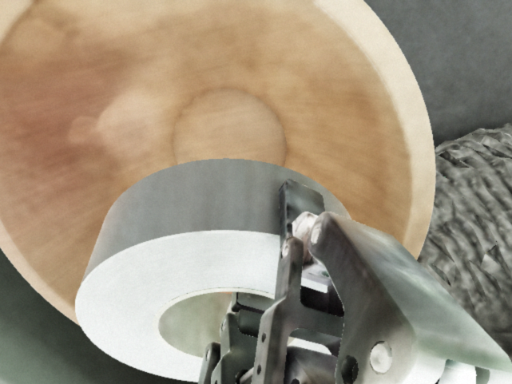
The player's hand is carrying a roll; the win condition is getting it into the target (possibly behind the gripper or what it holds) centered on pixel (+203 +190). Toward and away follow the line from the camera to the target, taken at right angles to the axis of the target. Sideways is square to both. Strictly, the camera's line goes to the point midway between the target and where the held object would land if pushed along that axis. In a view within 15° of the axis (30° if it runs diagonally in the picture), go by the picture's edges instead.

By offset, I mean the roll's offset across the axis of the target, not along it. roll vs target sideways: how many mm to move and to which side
38.3 mm, left
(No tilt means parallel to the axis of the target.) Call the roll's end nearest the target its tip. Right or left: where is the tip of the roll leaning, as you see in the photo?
left
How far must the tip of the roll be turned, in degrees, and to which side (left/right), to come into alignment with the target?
14.9 degrees, right
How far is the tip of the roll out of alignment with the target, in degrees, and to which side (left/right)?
14.9 degrees, left
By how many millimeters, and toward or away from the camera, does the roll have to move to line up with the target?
1.9 mm toward the camera.
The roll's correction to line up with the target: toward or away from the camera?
Toward
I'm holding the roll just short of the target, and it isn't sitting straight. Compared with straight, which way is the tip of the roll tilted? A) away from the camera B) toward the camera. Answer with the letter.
B
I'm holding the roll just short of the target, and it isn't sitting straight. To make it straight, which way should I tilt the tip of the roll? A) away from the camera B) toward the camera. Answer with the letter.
A
